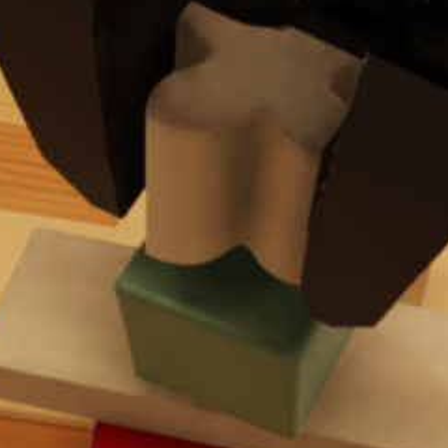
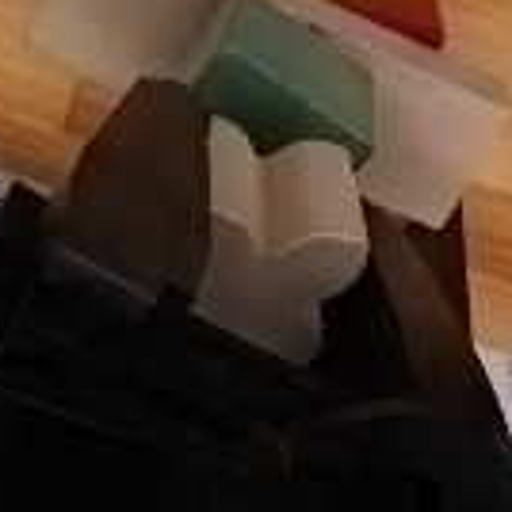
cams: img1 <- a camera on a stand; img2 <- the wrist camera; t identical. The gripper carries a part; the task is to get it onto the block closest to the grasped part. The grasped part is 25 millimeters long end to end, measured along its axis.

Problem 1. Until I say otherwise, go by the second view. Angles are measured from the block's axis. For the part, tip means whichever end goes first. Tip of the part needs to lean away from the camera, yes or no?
No

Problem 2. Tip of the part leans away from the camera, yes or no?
Yes

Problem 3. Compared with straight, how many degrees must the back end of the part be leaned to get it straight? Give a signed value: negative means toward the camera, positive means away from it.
+1.9°

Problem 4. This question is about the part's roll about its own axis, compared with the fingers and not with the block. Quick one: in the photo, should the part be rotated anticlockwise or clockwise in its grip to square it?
It should be rotated clockwise in its grip.

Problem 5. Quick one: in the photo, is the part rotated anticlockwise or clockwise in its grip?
It's rotated anticlockwise in its grip.

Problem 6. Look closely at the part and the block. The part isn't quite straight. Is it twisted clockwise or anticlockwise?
anticlockwise

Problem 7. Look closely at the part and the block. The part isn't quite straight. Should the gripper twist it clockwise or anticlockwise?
clockwise

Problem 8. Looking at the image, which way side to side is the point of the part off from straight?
Left

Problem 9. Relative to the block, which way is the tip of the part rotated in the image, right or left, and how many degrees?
Left, 7.2 degrees

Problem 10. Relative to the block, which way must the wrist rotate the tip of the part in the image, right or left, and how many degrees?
Right, 7.2 degrees
